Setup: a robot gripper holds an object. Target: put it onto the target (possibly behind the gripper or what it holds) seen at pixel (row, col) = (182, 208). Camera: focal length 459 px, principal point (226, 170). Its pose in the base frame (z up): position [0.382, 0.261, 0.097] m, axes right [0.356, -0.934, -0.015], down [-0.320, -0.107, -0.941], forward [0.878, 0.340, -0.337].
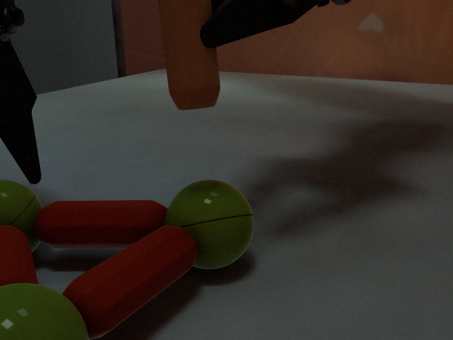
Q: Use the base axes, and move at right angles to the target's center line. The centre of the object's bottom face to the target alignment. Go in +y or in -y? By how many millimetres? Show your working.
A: Move right ≈ 1.0 mm, along [0.40, -0.92, 0.00]
Move away from the camera ≈ 8.2 mm, along [0.92, 0.40, 0.00]
y: 1.0 × -0.92 + 8.2 × 0.4 = 2.4 mm
=> +y, 2.4 mm
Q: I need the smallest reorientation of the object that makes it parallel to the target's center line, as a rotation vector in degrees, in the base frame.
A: [9, -9, 0]
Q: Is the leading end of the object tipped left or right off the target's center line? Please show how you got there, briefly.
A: Leading end at (205, 183)
50 mm back along its center line: (189, 39)
If it were straight, that would be at (201, 38)
The difference has a component of 12.2 px left
At about 3.02 px/mm, that's 12.2 / 3.02 = 4.0 mm
Its top leans asin(4.0 / 50) = 5° that way, so its leading end points right
=> right
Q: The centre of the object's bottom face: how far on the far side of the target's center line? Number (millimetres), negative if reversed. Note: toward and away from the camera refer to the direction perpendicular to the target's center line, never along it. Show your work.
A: Leading end at (205, 183), target at (208, 182)
Gap along the axis ≈ 3.1 mm
Pushed straight on, it lands at (205, 191)
Its miss has a component of 8.2 px toward the camera
Scale that way ≈ 1.0 px/mm
Offset = 8.2 / 1.0 = 8.2 mm
=> -8.2
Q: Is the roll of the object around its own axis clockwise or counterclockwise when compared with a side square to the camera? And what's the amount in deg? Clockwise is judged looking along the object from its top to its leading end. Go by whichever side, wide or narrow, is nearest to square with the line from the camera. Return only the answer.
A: 0°
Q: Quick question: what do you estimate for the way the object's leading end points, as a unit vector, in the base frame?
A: [-0.15, -0.16, -0.98]
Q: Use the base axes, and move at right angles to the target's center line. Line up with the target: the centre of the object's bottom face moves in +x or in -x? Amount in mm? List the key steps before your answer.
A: Move right ≈ 1.0 mm, along [0.40, -0.92, 0.00]
Move away from the camera ≈ 8.2 mm, along [0.92, 0.40, 0.00]
x: 1.0 × 0.4 + 8.2 × 0.92 = 7.9 mm
=> +x, 7.9 mm
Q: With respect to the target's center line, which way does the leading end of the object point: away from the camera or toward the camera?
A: toward
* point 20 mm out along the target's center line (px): (206, 131)
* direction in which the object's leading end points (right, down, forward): [0.11, 0.98, 0.14]
